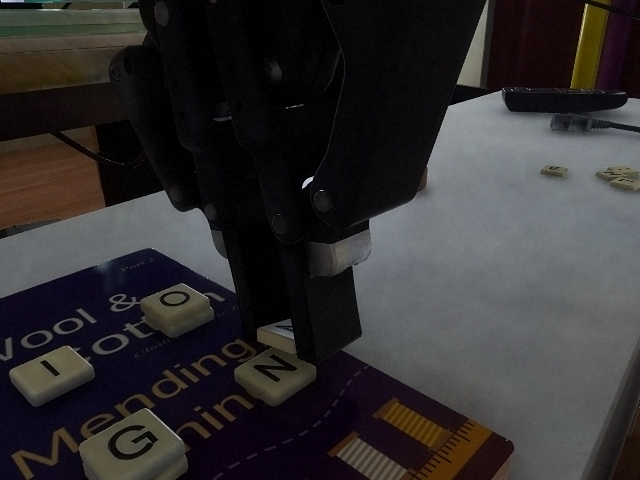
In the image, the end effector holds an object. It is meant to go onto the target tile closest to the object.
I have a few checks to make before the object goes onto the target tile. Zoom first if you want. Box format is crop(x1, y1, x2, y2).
crop(170, 250, 380, 460)
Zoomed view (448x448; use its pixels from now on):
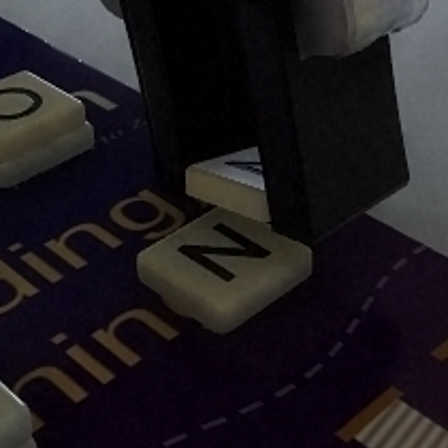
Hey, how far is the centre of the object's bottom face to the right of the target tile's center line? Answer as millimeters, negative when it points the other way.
7.3
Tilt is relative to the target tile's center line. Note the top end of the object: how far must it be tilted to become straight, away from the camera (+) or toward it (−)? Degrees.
-15°
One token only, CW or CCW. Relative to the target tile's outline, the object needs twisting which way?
CCW
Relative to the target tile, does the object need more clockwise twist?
No.
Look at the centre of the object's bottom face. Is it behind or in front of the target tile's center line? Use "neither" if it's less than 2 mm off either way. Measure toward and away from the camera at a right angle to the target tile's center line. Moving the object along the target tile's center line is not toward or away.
Behind
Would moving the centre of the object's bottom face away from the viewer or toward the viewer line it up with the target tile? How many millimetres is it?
Toward, 6.4 mm
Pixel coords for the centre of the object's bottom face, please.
[271, 192]
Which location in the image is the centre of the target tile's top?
[224, 250]
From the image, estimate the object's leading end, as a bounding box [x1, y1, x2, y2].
[181, 164, 362, 224]
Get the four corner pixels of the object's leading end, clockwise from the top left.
[181, 193], [277, 164], [362, 190], [265, 224]
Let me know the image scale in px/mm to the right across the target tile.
6.8
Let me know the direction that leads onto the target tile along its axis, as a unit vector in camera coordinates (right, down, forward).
[0.01, 0.92, 0.40]
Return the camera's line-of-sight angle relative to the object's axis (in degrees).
71 degrees
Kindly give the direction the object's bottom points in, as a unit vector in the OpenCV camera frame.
[0.03, 0.99, 0.14]
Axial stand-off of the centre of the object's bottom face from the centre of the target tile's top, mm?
5.4 mm
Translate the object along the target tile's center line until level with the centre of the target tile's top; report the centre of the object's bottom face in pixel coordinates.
[272, 221]
